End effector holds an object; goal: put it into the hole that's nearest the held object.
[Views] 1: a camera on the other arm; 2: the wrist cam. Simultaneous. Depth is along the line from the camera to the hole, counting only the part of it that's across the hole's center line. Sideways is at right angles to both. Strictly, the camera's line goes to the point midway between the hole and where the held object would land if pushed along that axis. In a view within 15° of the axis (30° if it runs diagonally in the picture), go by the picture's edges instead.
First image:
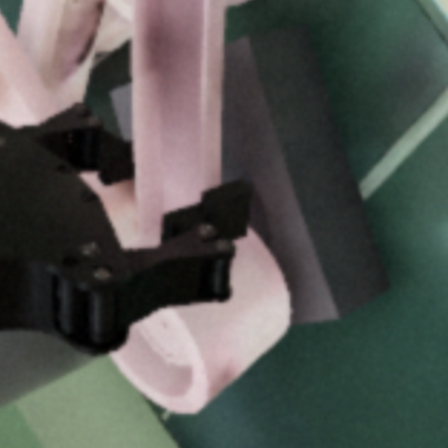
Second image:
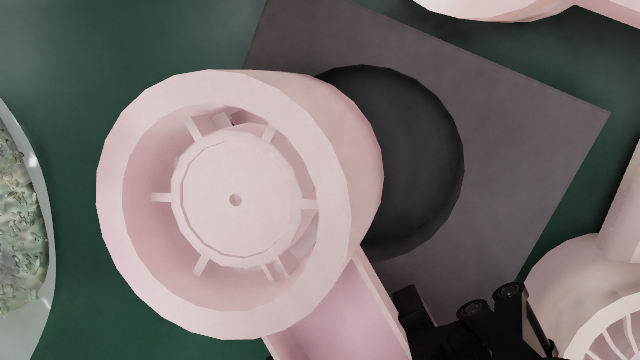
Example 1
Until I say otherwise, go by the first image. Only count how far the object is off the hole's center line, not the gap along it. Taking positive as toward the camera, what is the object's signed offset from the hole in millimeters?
+5.8 mm
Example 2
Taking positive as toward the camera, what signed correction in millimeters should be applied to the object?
-5.8 mm
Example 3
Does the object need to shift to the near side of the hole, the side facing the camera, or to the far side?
far
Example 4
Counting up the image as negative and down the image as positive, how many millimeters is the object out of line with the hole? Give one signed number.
+21.5 mm
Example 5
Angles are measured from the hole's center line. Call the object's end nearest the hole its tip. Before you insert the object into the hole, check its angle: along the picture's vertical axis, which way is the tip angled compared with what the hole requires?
Up
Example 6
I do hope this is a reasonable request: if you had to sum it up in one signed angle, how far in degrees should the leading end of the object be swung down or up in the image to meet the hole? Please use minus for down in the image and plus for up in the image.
-9°
